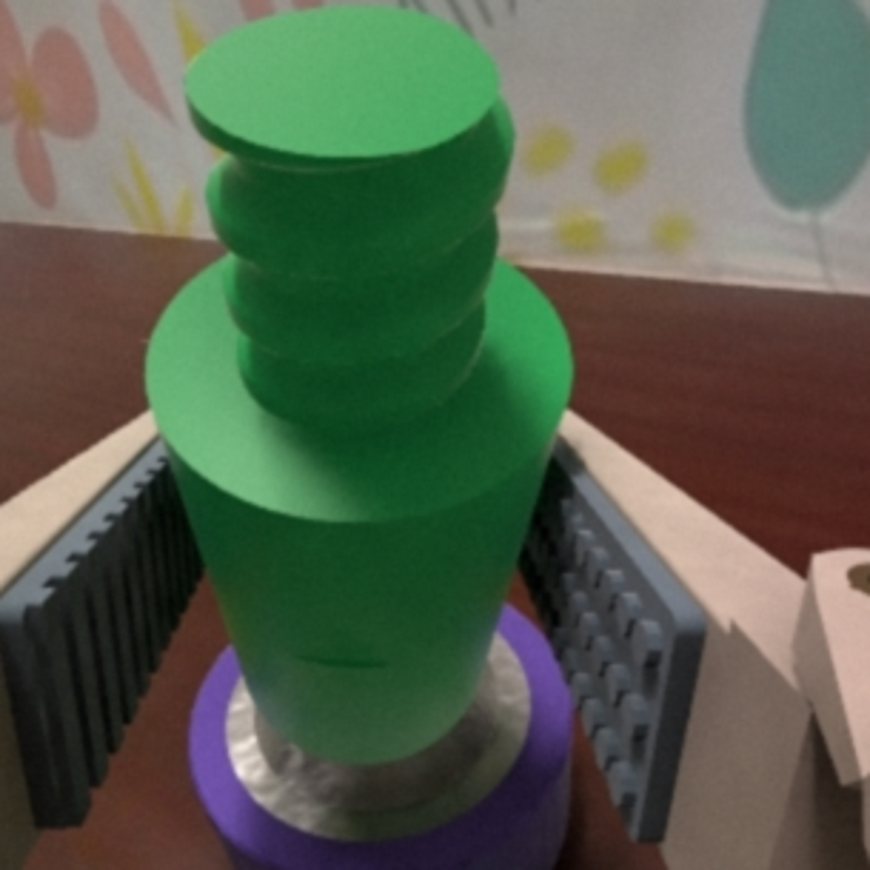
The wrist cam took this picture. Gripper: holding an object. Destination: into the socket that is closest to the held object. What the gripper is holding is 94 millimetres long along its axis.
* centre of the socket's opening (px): (374,698)
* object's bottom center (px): (362,642)
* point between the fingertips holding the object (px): (360,482)
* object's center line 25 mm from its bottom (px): (360,567)
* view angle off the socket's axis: 40 degrees
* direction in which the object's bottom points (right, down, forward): [0.02, 0.56, 0.83]
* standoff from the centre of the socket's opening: 11 mm
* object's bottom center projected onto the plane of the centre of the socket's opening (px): (370,685)
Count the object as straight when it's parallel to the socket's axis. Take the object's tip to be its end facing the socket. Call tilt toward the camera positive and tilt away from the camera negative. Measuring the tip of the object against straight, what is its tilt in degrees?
-19°
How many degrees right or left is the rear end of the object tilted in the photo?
5° right.
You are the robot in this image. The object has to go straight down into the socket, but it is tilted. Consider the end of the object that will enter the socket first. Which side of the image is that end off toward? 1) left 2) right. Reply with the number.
1
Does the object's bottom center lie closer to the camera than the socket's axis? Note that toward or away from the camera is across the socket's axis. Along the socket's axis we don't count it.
no
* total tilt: 20 degrees
